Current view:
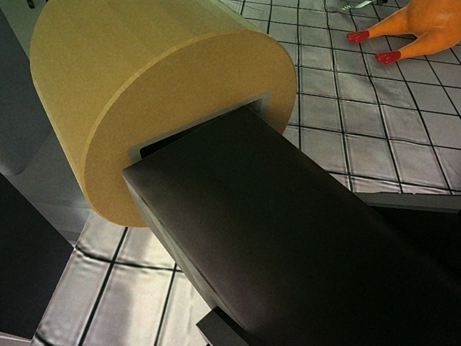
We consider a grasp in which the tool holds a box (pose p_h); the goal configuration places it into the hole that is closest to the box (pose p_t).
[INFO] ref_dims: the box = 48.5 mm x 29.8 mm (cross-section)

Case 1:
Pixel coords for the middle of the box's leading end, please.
x=191, y=160
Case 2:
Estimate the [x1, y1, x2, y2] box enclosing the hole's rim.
[139, 97, 263, 201]
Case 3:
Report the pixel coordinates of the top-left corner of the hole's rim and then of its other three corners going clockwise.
x=139, y=149, x=263, y=97, x=253, y=151, x=154, y=201
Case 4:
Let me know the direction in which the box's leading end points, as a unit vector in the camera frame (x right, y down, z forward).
[-0.65, -0.63, 0.42]
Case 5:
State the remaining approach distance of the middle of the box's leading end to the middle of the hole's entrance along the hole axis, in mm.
3.0 mm
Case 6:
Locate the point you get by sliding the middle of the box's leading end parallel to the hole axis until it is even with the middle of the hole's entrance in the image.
x=187, y=155
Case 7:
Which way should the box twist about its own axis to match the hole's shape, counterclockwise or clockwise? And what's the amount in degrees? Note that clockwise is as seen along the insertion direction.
1 deg clockwise
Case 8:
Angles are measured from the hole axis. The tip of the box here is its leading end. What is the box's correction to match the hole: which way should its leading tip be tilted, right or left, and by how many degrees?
Right, 5 degrees
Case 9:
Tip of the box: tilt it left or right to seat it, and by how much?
Right by 5°
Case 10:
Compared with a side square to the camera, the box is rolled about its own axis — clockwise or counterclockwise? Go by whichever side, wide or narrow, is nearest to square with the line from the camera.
Clockwise
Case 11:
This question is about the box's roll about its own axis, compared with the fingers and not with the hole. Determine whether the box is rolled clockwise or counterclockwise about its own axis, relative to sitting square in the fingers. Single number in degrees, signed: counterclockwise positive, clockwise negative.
1
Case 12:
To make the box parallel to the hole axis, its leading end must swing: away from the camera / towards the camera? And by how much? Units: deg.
2 deg away
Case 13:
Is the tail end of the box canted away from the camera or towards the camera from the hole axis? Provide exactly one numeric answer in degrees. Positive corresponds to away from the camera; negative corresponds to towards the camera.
2
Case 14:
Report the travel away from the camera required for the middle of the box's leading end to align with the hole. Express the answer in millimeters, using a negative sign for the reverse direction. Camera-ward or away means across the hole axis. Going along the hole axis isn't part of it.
5.7
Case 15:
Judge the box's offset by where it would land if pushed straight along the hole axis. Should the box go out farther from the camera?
Yes
